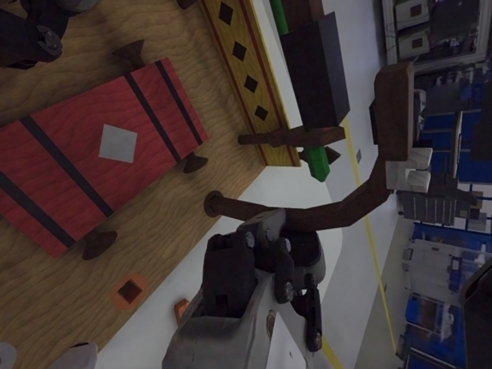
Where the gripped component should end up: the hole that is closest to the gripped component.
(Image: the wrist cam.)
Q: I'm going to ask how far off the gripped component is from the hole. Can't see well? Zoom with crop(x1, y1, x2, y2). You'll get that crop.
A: crop(180, 160, 280, 260)
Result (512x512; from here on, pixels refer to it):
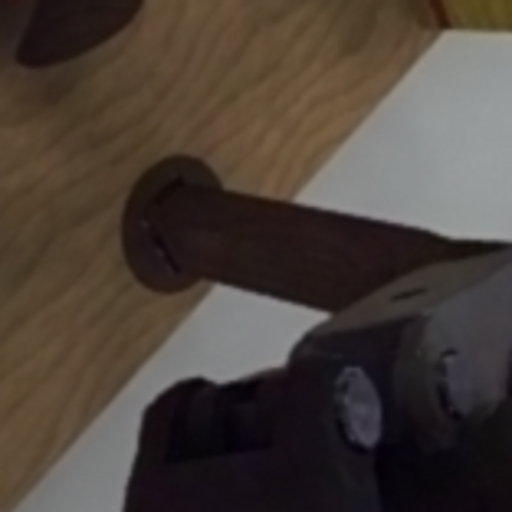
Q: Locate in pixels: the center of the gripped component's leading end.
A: (176, 226)
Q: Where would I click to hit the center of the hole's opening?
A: (176, 224)
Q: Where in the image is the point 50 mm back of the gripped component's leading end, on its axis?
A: (371, 271)
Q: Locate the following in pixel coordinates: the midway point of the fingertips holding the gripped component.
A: (507, 280)
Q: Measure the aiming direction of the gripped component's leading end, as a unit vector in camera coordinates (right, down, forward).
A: [-0.75, -0.10, 0.65]
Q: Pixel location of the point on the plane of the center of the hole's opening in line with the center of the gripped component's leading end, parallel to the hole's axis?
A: (169, 224)
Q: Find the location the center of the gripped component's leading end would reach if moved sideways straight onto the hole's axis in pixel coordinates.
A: (184, 225)
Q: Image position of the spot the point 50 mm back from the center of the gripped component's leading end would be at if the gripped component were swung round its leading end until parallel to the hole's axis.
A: (369, 264)
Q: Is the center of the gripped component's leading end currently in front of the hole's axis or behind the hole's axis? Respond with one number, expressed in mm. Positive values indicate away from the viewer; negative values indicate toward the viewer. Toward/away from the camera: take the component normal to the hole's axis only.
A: -2
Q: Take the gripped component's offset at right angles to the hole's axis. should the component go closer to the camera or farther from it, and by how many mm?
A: farther from the camera, 2 mm
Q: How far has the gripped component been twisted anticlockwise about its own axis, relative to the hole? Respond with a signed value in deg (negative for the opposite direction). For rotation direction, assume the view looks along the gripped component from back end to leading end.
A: 0
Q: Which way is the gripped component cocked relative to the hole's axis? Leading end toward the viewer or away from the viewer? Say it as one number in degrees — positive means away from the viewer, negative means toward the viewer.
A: -1
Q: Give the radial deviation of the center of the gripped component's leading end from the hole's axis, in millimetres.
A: 2 mm
